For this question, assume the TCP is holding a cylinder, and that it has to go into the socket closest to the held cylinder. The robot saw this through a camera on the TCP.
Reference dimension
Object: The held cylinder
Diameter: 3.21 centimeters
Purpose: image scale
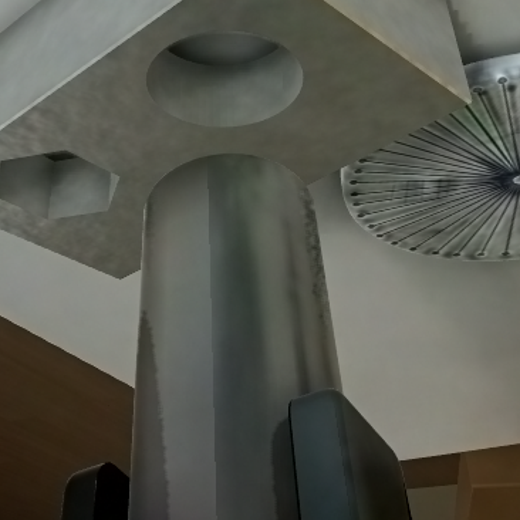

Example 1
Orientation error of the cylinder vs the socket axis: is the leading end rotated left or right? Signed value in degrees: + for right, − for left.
-1

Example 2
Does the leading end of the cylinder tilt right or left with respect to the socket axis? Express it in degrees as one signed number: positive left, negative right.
1

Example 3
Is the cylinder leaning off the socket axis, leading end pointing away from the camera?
Yes

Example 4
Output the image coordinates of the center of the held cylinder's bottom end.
(228, 213)

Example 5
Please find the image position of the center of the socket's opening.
(224, 81)

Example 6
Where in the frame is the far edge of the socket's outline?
(225, 127)

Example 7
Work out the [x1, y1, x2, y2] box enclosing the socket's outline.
[146, 30, 303, 126]

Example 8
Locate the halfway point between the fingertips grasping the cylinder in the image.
(230, 459)

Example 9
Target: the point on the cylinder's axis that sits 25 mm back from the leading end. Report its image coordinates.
(234, 328)

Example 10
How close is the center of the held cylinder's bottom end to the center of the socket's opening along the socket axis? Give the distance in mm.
31 mm

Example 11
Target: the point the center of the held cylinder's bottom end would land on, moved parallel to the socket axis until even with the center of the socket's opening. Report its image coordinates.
(224, 80)
